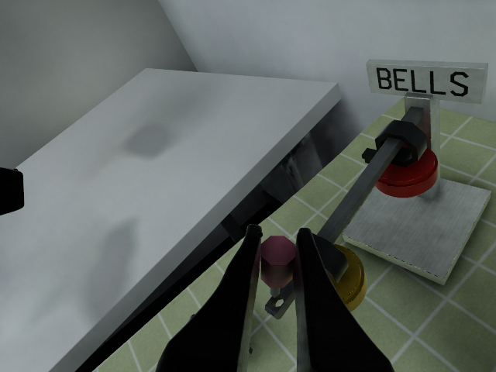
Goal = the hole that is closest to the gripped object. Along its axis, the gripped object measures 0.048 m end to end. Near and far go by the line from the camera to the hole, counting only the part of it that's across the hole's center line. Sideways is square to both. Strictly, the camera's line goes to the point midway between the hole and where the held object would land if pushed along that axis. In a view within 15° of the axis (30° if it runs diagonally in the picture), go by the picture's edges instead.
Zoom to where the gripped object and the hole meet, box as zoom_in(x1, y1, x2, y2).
zoom_in(220, 220, 320, 320)
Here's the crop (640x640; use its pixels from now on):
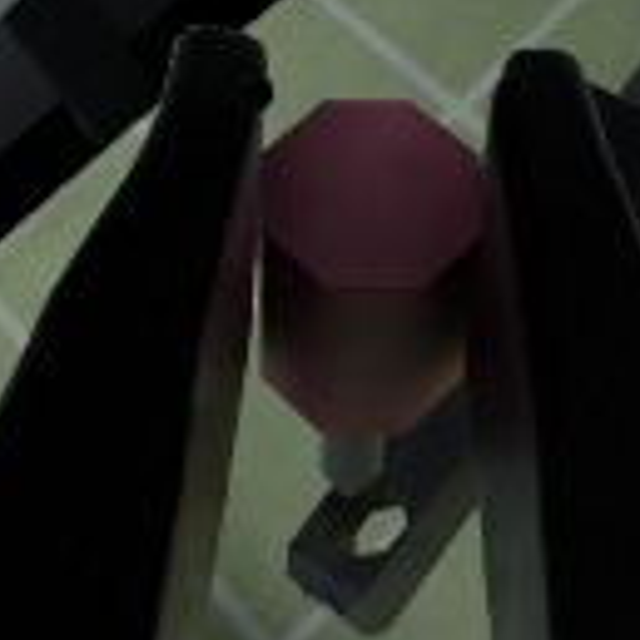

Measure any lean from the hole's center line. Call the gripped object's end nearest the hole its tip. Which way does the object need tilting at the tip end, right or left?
Right

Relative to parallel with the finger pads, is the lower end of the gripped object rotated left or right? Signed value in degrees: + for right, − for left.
0

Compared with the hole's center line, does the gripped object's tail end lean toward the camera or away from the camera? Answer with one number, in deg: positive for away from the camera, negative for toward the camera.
-14

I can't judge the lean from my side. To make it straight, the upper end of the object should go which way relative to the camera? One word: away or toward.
away

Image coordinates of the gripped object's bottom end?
x=347, y=484

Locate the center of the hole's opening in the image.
x=366, y=513

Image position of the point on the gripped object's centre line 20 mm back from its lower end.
x=356, y=377

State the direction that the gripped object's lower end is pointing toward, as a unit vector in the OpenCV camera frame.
[0.03, 0.66, 0.75]

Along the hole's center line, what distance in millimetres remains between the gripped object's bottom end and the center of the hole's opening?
4.6 mm

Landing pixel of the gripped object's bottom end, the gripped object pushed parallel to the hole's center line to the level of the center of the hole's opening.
x=365, y=507

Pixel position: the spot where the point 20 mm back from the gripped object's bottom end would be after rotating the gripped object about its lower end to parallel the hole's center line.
x=263, y=376

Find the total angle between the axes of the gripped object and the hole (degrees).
21
